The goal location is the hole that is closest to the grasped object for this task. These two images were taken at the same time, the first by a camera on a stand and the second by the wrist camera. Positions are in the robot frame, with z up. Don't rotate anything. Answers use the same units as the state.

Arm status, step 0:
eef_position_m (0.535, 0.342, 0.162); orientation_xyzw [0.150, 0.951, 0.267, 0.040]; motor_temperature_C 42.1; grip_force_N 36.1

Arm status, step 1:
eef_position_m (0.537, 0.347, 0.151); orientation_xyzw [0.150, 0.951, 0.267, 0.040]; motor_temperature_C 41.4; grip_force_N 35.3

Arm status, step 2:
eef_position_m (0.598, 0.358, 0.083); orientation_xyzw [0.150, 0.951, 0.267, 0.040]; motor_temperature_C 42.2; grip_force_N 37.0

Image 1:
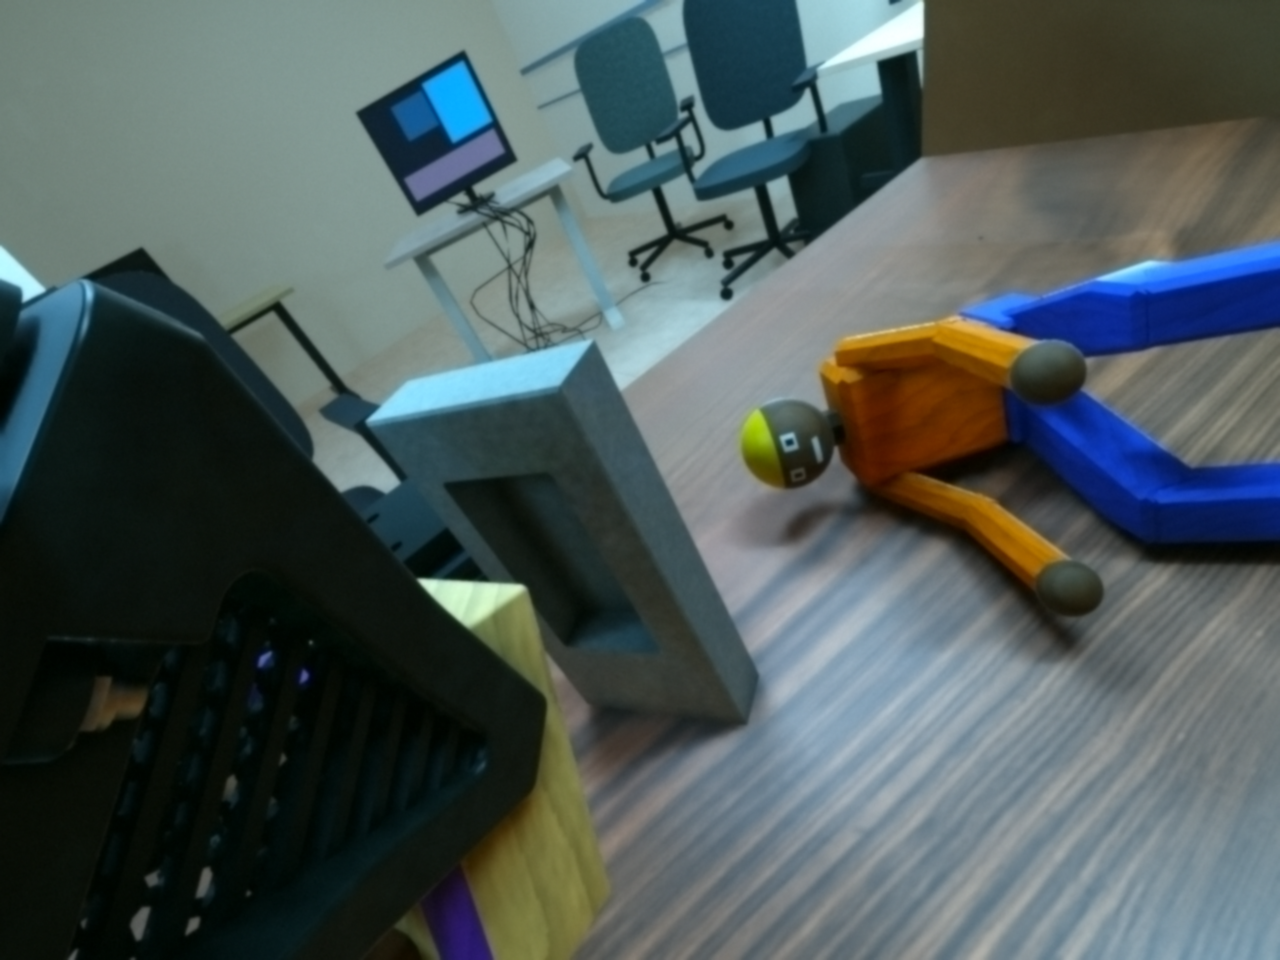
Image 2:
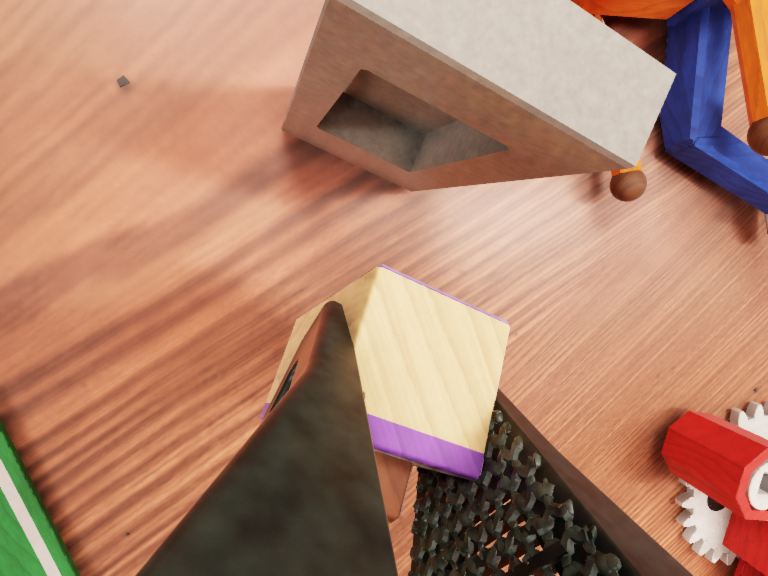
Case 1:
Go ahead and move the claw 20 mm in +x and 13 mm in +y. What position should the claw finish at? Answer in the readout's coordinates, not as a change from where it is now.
(0.618, 0.371, 0.083)

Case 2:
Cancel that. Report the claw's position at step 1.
(0.537, 0.347, 0.151)
